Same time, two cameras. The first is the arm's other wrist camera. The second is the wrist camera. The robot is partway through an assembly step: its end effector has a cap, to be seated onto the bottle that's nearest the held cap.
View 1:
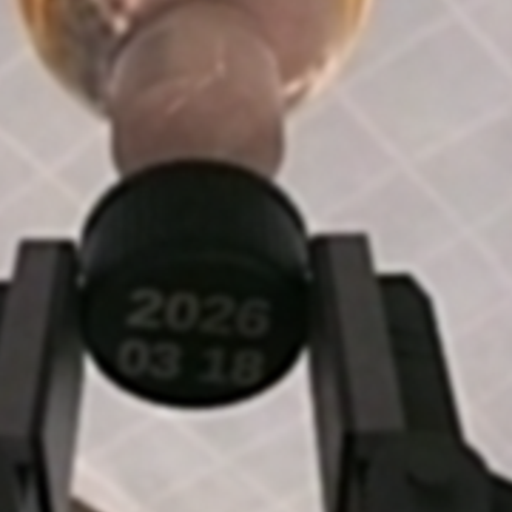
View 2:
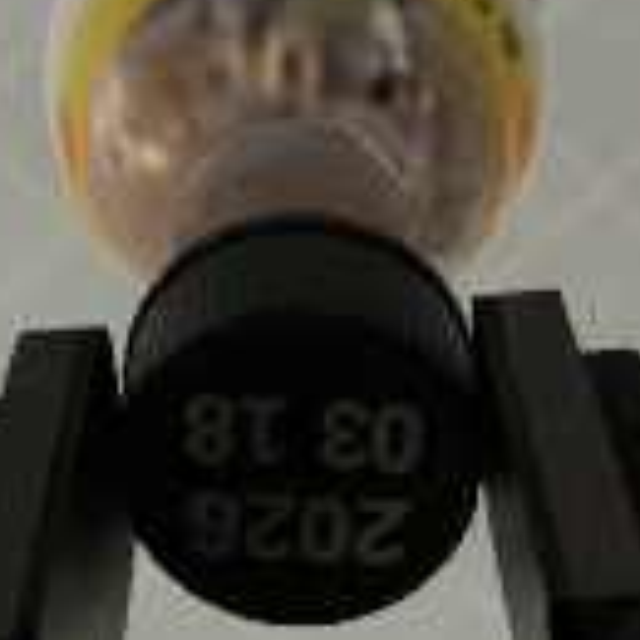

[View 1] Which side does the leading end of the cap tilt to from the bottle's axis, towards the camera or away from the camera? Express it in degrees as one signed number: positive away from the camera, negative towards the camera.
1

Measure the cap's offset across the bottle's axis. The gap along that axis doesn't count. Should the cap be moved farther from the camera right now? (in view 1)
No
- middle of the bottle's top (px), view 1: [197, 148]
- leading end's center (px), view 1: [194, 250]
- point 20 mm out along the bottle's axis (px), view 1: [199, 239]
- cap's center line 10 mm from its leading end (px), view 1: [194, 300]
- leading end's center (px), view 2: [299, 368]
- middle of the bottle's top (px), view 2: [294, 300]
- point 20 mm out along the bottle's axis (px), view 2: [294, 410]
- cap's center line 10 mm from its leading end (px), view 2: [300, 433]
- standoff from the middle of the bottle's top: 18 mm
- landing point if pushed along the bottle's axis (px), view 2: [298, 271]
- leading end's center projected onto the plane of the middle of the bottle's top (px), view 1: [193, 166]

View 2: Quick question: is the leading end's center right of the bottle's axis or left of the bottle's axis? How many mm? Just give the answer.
0 mm
